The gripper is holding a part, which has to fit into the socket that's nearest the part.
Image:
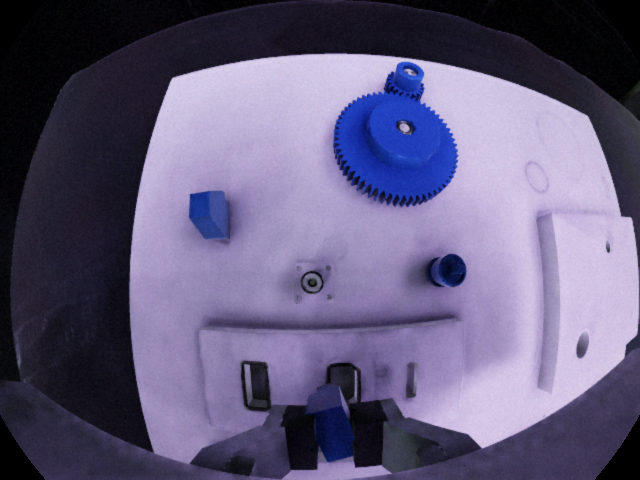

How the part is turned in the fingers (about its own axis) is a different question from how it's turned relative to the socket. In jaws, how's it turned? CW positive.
-17°

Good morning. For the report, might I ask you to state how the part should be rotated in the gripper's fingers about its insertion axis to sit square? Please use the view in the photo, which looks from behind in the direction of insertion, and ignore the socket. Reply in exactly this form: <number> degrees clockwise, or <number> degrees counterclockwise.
17 degrees clockwise

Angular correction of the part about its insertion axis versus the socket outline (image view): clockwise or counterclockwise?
clockwise

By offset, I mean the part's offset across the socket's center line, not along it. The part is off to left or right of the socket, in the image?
Left

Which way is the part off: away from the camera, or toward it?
away
